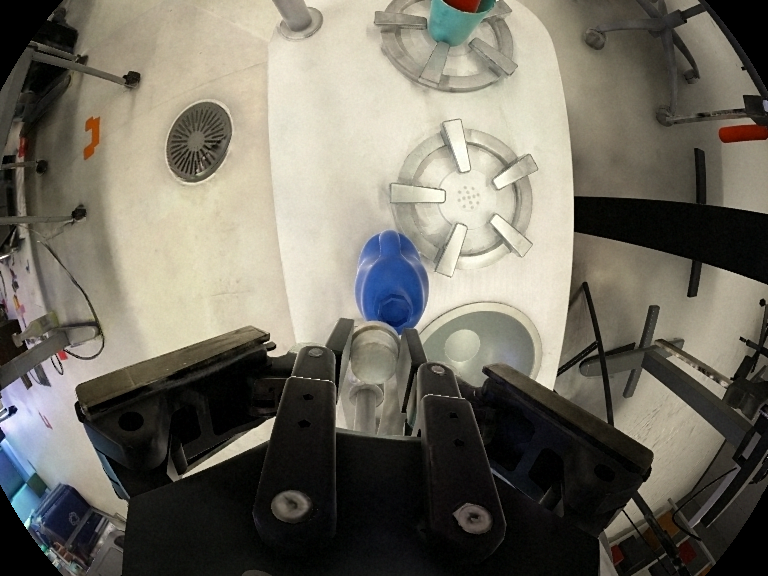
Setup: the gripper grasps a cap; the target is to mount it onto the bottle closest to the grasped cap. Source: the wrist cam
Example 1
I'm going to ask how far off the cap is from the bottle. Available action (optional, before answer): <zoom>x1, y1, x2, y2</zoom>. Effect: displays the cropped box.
<zoom>320, 270, 440, 390</zoom>
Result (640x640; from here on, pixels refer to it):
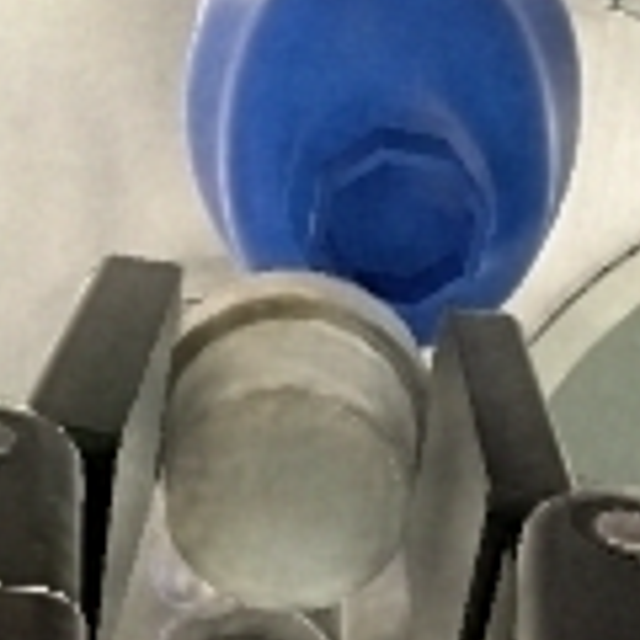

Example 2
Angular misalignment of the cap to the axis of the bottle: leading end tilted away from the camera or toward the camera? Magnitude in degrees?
away, 8°

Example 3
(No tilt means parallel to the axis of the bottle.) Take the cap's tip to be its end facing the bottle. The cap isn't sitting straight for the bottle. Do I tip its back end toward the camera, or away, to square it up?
Away

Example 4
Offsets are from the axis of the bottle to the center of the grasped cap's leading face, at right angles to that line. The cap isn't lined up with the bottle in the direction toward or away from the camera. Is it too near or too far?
Too far
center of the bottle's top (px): [399, 235]
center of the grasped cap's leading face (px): [291, 401]
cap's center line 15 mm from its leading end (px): [287, 462]
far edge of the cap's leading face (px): [299, 527]
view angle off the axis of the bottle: 21°
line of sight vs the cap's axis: 19°
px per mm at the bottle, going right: 9.3
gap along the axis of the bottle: 31.3 mm
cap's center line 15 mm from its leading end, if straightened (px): [289, 485]
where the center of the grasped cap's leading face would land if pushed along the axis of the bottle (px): [296, 268]
